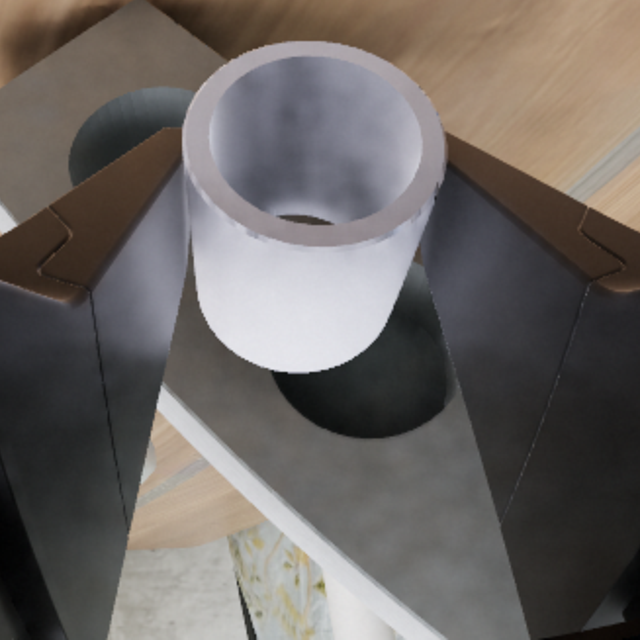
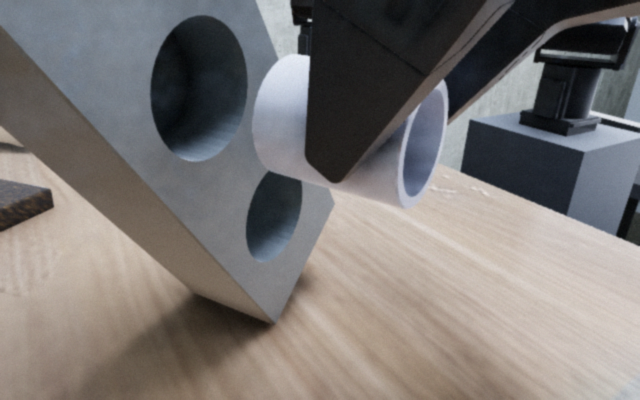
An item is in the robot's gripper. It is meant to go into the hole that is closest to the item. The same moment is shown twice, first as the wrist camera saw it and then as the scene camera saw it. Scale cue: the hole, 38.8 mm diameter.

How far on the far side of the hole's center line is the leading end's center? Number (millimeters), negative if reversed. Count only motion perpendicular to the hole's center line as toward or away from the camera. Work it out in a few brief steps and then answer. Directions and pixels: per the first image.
The first image: leading end at (296, 280), hole at (369, 340)
The second image: leading end at (288, 115), hole at (205, 91)
Let g be the gap along the axis, d the offset away from the first image's camera, and s the offset to the right in the first image
s ≈ -14.3 mm
In the first image it looks 6.8 mm out along the axis: 0.37 g + 0.92 d + 0.12 s = 6.8
In the second image it looks 23.6 mm out along the axis: 0.76 g - 0.05 d - 0.65 s = 23.6
Solving: g = 18.9 mm, d = 1.6 mm
Answer: +1.6
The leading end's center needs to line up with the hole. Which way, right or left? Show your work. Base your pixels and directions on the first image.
Leading end at (296, 280), hole at (369, 340)
Gap along the axis ≈ 18.9 mm
Pushed straight in, it lands at (295, 323)
Its miss has a component of 75.5 px left
Scale that way ≈ 5.27 px/mm
Offset = 75.5 / 5.27 = 14.3 mm
Answer: right
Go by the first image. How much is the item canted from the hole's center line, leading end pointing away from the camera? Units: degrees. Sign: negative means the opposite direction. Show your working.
If it were straight, the item would be seen about 26° from end-on
It's seen about 27° from end-on
Its tail end leans 27 - 26 = 1° away from the camera, so its leading end points toward the camera
Answer: -1
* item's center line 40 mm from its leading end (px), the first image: (316, 136)
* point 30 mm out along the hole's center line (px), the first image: (387, 270)
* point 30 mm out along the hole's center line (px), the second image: (299, 107)
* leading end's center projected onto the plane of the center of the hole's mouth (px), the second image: (235, 105)
